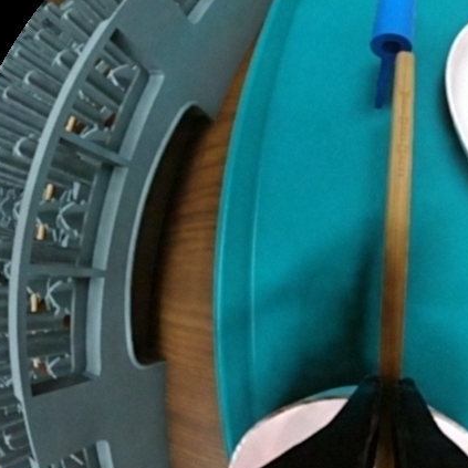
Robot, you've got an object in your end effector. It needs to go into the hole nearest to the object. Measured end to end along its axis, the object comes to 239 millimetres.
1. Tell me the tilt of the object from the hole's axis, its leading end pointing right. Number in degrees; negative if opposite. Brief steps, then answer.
Leading end at x=405, y=56
50 mm back along its center line: x=399, y=162
If it were straight, that would be at x=396, y=164
The difference has a component of 2.8 px right
At about 3.0 px/mm, that's 2.8 / 3.0 = 0.9 mm
Its rear end leans asin(0.9 / 50) = 1° that way, so its leading end points left
So: -1
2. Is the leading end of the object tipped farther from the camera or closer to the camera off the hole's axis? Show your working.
If it were straight, the object would be seen about 47° from end-on
It's seen about 45° from end-on
Its rear end leans 47 - 45 = 2° closer to the camera, so its leading end points farther from the camera
So: farther
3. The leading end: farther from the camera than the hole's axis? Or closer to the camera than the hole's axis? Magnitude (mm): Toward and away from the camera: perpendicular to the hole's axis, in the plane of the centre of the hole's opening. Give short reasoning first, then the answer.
Leading end at x=405, y=56, hole at x=391, y=47
Gap along the axis ≈ 8.0 mm
Pushed straight in, it lands at x=406, y=43
Its miss has a component of 5.0 px closer to the camera
Scale that way ≈ 1.56 px/mm
Offset = 5.0 / 1.56 = 3.2 mm
So: closer, 3.2 mm
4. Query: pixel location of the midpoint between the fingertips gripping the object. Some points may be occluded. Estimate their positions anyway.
x=389, y=391
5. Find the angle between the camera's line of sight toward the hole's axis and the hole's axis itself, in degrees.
45°
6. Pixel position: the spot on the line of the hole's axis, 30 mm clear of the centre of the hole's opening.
x=385, y=100
